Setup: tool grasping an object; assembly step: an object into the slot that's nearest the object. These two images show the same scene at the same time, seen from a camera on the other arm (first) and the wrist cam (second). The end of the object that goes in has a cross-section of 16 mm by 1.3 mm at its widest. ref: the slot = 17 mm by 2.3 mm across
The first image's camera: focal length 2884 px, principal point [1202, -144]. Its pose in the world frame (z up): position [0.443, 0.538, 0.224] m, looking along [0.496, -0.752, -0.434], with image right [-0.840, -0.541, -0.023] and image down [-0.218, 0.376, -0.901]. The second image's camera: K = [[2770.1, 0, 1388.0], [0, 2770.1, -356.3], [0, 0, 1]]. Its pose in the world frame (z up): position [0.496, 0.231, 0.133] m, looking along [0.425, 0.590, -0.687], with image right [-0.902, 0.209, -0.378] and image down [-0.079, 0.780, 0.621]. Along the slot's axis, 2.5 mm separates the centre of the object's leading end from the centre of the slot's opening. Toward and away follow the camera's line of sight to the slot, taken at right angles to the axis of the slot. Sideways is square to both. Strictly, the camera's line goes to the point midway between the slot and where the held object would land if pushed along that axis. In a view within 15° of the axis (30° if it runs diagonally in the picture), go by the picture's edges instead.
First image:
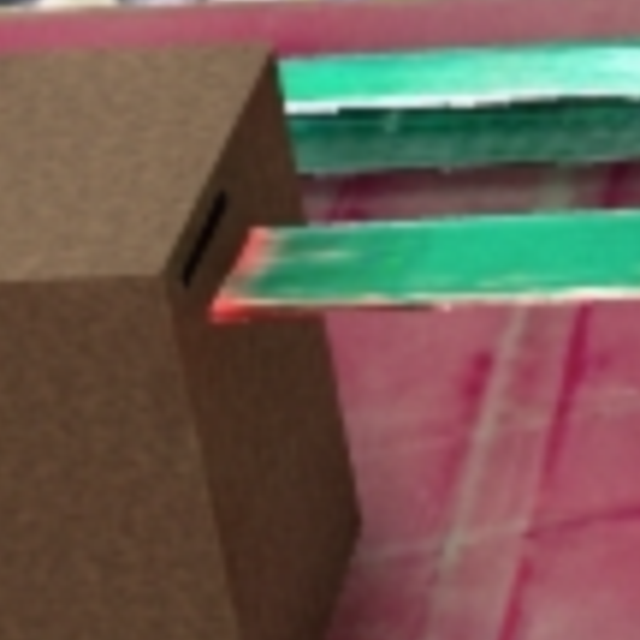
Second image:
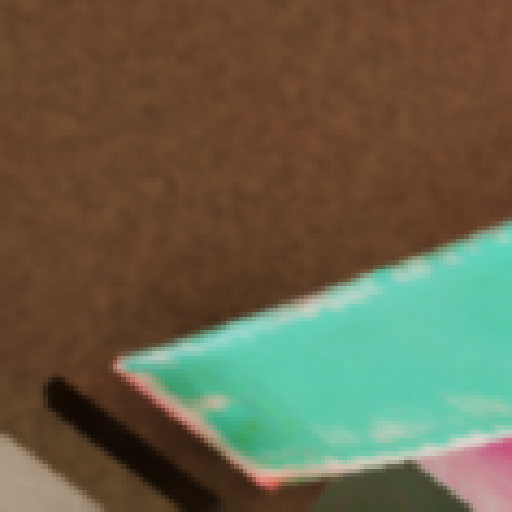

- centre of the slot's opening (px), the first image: [205, 236]
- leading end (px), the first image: [231, 273]
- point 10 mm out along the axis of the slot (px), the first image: [303, 232]
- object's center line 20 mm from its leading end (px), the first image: [423, 263]
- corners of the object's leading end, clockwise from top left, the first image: [251, 229], [253, 237], [209, 319], [207, 311]
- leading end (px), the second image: [194, 424]
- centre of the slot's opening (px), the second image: [135, 454]
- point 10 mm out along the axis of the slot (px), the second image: [175, 428]
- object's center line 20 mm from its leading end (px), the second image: [284, 389]
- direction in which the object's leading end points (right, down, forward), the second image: [-0.63, 0.32, 0.71]
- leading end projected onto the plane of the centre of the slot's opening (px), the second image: [183, 430]
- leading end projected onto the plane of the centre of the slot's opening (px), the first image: [206, 274]

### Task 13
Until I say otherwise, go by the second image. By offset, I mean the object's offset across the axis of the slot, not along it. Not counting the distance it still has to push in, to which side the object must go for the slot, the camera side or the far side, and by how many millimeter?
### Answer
To the camera side, 3.9 mm.

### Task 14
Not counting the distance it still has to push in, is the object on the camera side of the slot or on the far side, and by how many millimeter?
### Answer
On the far side, 3.9 mm.

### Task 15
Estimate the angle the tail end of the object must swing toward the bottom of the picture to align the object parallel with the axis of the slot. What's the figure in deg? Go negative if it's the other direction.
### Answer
-4

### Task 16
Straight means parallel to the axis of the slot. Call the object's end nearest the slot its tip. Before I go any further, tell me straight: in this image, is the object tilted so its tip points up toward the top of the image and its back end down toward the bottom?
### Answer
Yes
